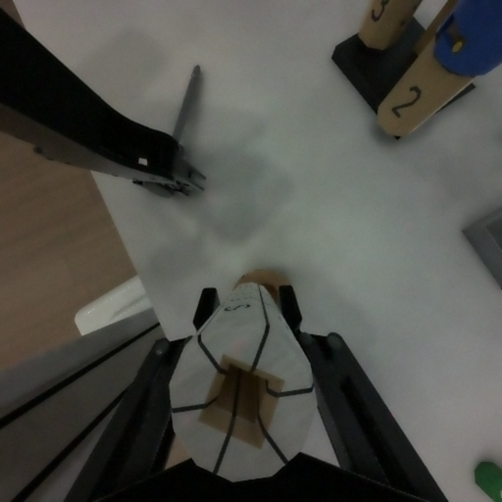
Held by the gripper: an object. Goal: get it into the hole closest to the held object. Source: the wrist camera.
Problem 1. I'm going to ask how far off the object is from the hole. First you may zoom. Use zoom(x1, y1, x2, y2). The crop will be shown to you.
zoom(110, 240, 310, 440)
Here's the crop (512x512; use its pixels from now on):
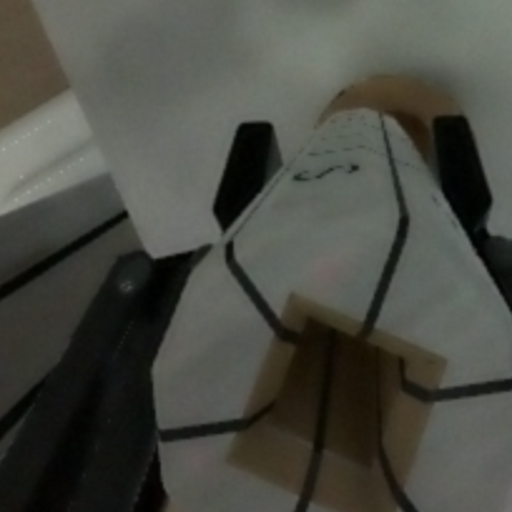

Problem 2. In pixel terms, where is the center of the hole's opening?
x=393, y=163

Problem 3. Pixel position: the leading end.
x=360, y=159

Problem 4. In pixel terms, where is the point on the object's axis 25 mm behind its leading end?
x=357, y=185

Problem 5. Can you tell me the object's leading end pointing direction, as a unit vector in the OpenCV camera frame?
[0.02, 0.09, 1.00]

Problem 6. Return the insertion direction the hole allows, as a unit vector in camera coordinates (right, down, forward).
[0.00, 0.10, 1.00]

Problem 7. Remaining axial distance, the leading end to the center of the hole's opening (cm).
Hard to tell from nearly end-on: probably 0.90 to 2.40 cm. A side view would settle it.

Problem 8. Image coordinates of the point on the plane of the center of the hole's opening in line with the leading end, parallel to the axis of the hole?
x=360, y=149

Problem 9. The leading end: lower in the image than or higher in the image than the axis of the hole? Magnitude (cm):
higher, 0.45 cm

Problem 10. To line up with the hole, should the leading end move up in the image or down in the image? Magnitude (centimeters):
down, 0.45 cm

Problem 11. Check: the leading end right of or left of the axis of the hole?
left

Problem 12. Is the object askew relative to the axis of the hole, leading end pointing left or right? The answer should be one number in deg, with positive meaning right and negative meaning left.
+1
